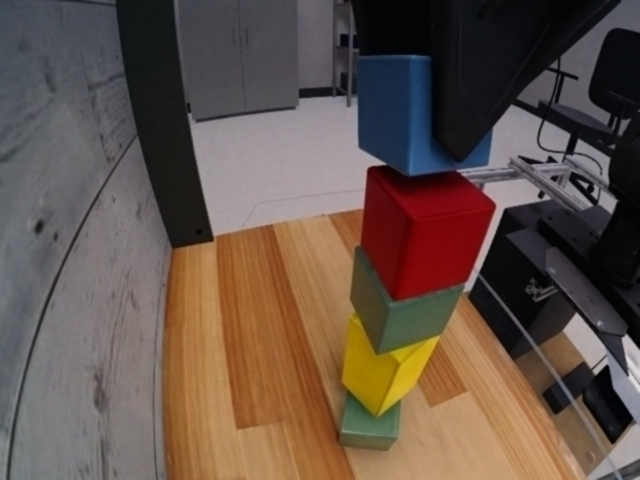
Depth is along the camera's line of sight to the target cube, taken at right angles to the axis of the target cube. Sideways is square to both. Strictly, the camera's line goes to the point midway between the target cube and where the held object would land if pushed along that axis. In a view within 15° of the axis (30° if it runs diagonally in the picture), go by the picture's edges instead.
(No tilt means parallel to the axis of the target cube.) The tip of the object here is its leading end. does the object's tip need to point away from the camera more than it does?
yes
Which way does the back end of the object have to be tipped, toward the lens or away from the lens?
Toward the lens
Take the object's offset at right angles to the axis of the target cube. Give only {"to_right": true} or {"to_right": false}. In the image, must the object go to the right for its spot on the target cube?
{"to_right": true}
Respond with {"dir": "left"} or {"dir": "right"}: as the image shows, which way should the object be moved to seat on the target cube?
{"dir": "right"}
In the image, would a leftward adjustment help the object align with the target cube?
No
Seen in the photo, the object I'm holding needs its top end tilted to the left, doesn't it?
No
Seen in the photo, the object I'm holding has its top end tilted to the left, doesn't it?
Yes
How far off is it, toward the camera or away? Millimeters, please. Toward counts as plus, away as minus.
-7.7 mm
